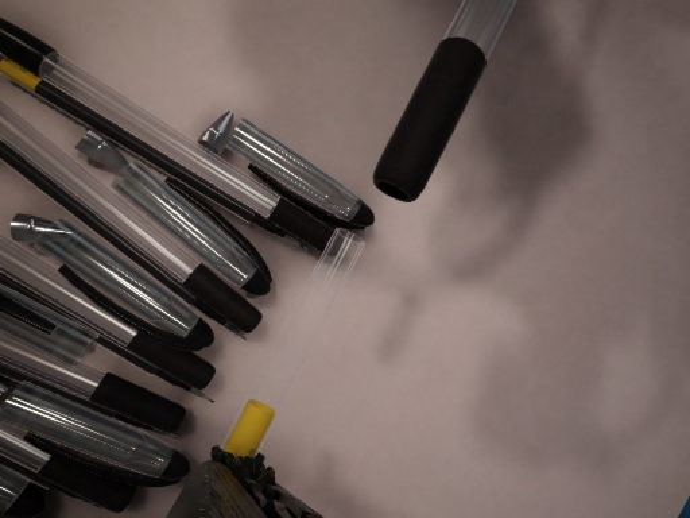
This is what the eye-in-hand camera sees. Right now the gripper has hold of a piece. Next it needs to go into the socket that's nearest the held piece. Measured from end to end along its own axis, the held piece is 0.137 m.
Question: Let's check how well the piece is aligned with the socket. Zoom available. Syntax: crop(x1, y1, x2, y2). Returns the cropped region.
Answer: crop(180, 130, 460, 410)
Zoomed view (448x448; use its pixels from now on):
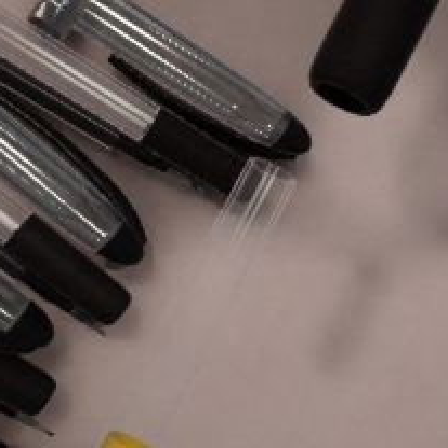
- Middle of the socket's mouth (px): [341, 97]
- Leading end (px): [272, 170]
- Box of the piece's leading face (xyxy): [248, 157, 295, 183]
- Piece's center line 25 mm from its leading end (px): [160, 386]
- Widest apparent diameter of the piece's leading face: 52 px
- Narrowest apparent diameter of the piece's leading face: 12 px
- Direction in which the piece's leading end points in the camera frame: [0.45, -0.88, 0.18]
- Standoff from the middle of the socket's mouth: 10.9 mm
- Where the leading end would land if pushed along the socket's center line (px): [318, 81]

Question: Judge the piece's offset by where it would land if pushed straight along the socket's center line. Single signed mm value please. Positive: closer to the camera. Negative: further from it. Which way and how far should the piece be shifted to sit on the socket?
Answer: -1.7

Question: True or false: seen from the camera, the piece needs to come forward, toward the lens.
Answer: False

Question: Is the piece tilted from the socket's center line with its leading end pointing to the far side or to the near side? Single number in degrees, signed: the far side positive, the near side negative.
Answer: +8

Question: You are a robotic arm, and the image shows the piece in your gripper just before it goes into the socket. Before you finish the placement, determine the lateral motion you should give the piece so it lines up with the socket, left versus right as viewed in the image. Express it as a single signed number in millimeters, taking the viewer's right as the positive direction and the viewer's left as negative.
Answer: +3.0 mm

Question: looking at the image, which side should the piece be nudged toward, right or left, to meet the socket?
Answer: right
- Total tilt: 8 degrees
